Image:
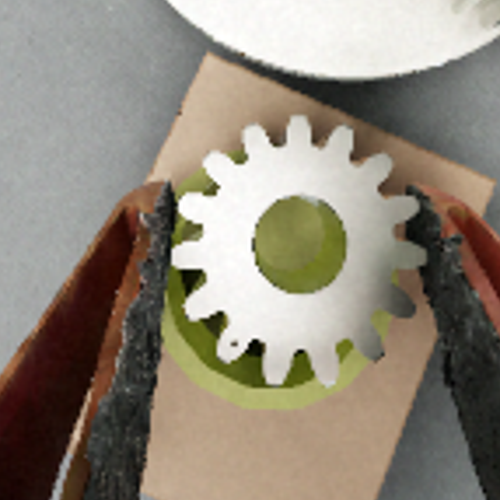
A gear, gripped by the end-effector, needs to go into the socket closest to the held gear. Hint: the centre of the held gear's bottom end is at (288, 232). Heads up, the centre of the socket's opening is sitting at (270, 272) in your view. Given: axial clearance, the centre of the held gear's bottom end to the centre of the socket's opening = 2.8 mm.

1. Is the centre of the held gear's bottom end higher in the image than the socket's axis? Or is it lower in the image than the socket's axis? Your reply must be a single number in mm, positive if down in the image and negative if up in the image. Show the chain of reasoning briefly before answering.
Leading end at (288, 232), socket at (270, 272)
Gap along the axis ≈ 2.8 mm
Pushed straight in, it lands at (288, 229)
Its miss has a component of 42.6 px up in the image
Scale that way ≈ 4.89 px/mm
Offset = 42.6 / 4.89 = 8.7 mm
=> -8.7
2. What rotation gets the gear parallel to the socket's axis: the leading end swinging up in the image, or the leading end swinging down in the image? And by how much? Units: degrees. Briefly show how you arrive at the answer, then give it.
Leading end at (288, 232)
20 mm back along its center line: (296, 240)
If it were straight, that would be at (288, 252)
The difference has a component of 11.8 px up in the image
At about 6.07 px/mm, that's 11.8 / 6.07 = 1.9 mm
Its tail end leans asin(1.9 / 20) = 5° that way, so its leading end points down in the image
=> Up, 5°
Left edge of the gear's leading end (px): (186, 232)
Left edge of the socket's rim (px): (163, 271)
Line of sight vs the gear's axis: 6°
